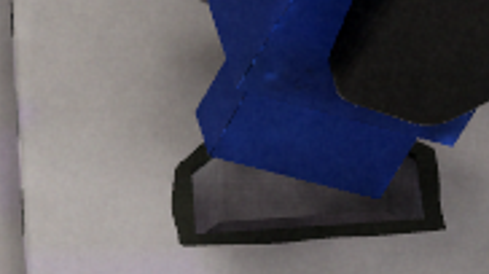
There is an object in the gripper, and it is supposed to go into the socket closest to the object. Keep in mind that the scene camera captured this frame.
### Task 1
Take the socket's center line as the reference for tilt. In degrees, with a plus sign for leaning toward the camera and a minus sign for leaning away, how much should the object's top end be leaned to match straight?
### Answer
+6°

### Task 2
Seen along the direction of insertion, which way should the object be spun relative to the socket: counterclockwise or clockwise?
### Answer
It should be spun clockwise.

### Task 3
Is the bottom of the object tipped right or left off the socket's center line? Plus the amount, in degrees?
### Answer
left, 28°

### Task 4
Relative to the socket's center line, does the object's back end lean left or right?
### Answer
right

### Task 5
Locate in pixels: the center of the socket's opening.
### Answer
(305, 184)

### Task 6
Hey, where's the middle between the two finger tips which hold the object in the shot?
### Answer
(372, 54)

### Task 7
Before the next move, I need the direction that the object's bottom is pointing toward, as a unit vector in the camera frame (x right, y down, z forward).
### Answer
[-0.48, 0.73, 0.49]

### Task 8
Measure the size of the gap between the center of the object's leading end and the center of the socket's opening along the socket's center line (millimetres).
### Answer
4 mm

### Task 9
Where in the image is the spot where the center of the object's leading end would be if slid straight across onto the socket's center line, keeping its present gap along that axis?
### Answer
(305, 148)

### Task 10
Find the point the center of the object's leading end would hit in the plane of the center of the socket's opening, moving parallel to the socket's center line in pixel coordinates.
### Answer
(285, 184)

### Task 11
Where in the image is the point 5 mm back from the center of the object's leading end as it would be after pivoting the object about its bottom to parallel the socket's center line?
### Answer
(283, 104)
